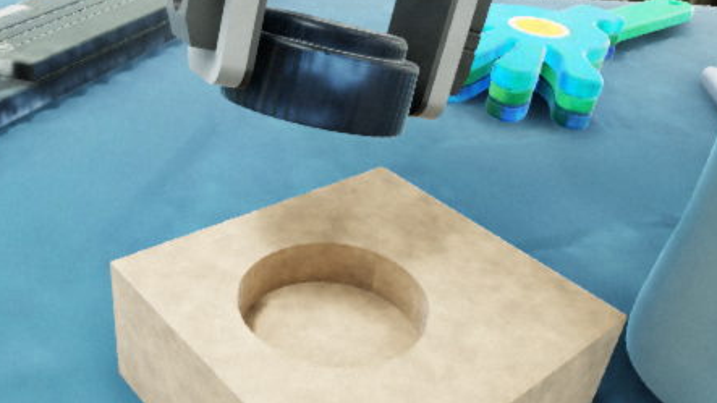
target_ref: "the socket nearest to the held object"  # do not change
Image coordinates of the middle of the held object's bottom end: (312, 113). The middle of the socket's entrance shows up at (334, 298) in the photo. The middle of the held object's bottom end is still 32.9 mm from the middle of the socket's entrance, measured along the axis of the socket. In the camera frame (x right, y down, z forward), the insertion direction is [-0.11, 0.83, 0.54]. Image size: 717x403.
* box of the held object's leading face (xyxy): [219, 89, 402, 139]
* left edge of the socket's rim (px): (237, 288)
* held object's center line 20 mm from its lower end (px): (332, 22)
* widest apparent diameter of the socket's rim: 194 px
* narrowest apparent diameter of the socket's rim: 123 px
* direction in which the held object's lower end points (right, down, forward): [-0.23, 0.93, 0.27]
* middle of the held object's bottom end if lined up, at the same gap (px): (351, 168)
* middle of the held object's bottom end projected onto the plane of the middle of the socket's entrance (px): (301, 234)
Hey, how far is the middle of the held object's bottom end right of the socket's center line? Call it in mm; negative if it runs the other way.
-9.3
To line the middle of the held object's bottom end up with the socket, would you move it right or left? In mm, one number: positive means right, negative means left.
9.3
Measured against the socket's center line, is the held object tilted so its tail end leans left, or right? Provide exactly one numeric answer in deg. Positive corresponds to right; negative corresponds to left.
7
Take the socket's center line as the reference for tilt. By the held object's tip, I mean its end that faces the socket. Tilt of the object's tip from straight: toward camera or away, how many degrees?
Toward, 17°
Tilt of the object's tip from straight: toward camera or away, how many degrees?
Toward, 17°
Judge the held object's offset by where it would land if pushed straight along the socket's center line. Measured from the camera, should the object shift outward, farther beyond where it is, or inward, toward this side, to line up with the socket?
Inward
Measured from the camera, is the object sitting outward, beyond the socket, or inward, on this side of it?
Outward
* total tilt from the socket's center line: 18°
